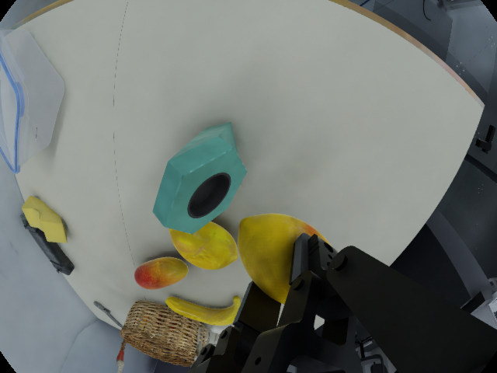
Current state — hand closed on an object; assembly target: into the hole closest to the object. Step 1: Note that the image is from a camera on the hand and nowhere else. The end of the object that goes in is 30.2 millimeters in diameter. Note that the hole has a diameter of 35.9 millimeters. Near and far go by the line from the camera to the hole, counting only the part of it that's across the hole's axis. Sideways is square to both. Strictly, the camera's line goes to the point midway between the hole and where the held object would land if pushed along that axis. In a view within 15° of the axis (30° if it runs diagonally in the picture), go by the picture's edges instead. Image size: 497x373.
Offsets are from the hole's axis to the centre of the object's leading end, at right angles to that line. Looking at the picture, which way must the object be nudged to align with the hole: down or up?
Down
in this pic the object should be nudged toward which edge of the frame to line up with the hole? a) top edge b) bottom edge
b
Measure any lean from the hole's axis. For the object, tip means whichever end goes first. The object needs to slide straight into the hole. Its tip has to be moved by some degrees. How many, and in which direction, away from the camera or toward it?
8 degrees, away from the camera.
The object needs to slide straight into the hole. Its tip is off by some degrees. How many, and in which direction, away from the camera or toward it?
8 degrees, toward the camera.
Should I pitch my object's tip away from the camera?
Yes.
